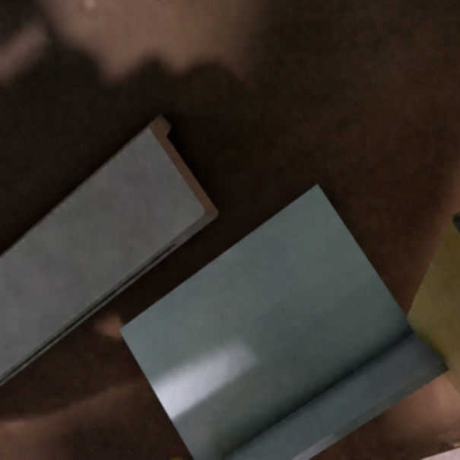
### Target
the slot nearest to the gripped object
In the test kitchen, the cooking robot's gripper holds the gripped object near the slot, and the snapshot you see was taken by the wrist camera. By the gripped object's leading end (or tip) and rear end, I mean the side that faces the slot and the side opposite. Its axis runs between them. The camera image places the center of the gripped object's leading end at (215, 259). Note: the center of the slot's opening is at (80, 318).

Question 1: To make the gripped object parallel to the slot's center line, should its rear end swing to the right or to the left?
Left
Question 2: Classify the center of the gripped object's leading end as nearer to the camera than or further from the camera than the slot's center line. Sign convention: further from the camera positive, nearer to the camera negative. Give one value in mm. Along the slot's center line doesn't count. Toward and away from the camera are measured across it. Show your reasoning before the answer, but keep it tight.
Leading end at (215, 259), slot at (80, 318)
Gap along the axis ≈ 6.5 mm
Pushed straight in, it lands at (199, 235)
Its miss has a component of 8.2 px nearer to the camera
Scale that way ≈ 0.97 px/mm
Offset = 8.2 / 0.97 = 8.5 mm
Answer: -8.5
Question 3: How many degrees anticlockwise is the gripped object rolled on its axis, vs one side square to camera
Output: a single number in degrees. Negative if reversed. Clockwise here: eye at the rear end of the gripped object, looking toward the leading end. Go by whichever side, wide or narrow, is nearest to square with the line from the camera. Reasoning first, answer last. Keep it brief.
Across its leading end, its midline runs from (120, 329) to (317, 184)
Square to the camera, that would run from (108, 334) to (314, 189)
So it's rolled about 14° anticlockwise
Answer: 14
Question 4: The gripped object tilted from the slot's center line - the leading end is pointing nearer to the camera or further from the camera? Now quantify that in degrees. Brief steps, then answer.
If it were straight, the gripped object would be seen about 81° from end-on
It's seen about 86° from end-on
Its rear end leans 86 - 81 = 5° further from the camera, so its leading end points nearer to the camera
Answer: Nearer, 5°
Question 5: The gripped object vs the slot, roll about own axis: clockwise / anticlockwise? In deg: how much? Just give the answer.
Clockwise, 5°
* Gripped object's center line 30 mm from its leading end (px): (295, 373)
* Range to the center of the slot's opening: 10.3 cm
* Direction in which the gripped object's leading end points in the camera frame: [-0.58, -0.81, 0.11]
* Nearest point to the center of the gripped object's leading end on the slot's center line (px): (94, 343)
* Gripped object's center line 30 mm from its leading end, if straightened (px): (294, 378)
